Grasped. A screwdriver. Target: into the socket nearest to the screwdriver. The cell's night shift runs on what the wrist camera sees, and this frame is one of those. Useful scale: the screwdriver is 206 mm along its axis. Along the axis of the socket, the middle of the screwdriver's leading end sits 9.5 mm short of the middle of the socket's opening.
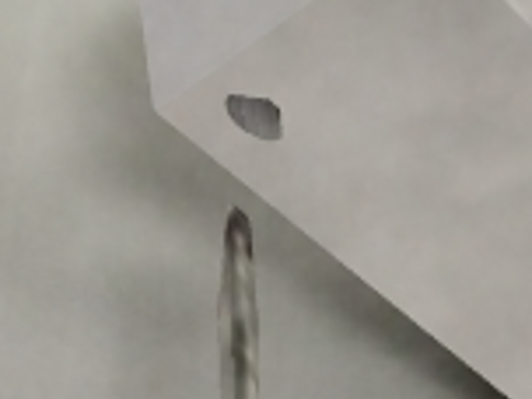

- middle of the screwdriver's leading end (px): [237, 211]
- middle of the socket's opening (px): [257, 115]
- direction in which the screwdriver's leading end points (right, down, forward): [-0.04, -0.84, 0.54]
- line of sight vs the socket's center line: 44.1°
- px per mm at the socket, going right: 10.3
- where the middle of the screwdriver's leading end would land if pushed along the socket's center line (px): [227, 140]
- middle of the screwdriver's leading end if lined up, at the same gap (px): [268, 186]
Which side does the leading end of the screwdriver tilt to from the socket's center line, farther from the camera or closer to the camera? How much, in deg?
farther, 2.1°
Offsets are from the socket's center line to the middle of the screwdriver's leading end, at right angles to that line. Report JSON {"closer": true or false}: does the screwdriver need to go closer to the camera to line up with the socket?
{"closer": true}
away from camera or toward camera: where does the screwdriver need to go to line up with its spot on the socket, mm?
toward camera, 2.6 mm
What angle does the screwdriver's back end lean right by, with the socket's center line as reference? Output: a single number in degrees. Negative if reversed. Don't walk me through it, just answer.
-5.3
